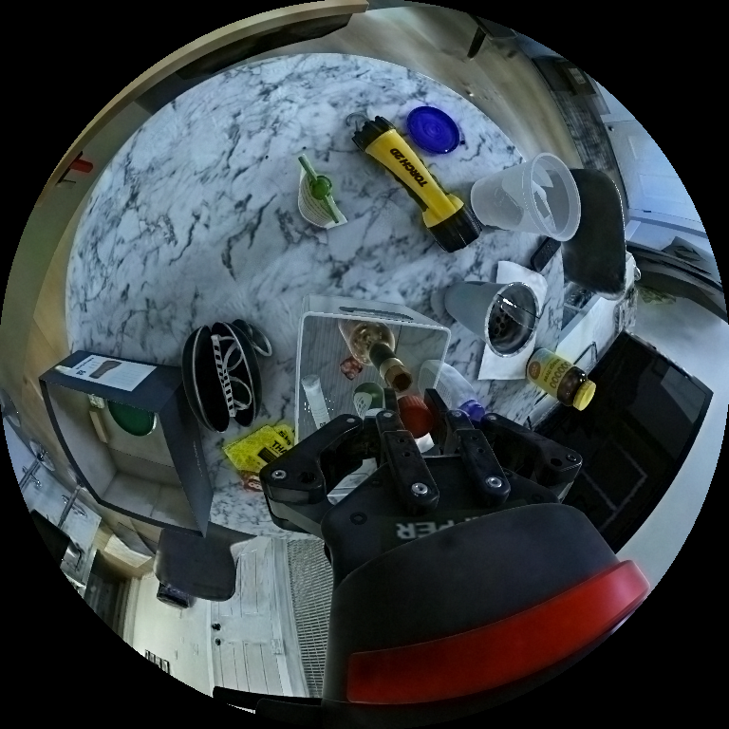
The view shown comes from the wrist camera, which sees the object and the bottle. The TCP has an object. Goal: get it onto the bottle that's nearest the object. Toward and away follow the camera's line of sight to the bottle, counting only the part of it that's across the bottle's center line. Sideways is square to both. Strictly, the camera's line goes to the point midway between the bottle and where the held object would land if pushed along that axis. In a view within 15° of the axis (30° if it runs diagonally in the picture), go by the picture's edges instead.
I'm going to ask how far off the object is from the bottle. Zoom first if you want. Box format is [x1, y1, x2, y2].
[360, 360, 470, 470]
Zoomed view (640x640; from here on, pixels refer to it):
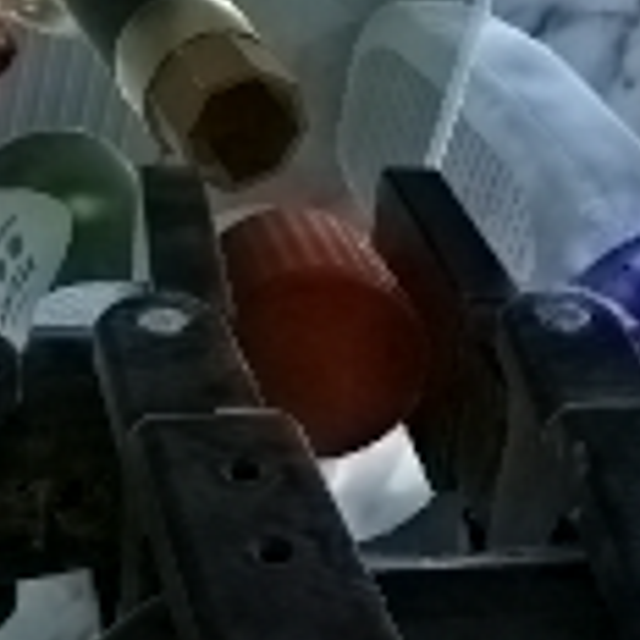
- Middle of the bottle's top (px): x=243, y=132
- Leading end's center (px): x=287, y=298
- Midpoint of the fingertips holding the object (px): x=281, y=244
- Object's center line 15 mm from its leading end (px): x=311, y=358
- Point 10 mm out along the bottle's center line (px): x=271, y=170
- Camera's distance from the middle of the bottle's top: 19.4 cm
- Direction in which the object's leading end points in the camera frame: [-0.01, -0.25, 0.97]
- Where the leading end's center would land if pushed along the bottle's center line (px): x=196, y=159
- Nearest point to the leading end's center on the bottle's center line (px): x=341, y=266
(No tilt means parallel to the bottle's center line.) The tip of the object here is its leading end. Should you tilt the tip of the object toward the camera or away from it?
toward
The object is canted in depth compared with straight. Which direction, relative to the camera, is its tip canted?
Away from the camera
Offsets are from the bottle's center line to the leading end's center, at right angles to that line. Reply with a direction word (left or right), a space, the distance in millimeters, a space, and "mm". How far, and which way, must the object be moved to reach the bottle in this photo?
right 7.2 mm
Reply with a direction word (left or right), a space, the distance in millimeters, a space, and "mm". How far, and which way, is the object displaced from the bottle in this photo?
left 7.2 mm
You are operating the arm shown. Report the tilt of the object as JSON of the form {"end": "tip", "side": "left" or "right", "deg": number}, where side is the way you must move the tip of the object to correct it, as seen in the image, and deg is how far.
{"end": "tip", "side": "left", "deg": 4}
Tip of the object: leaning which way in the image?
Right
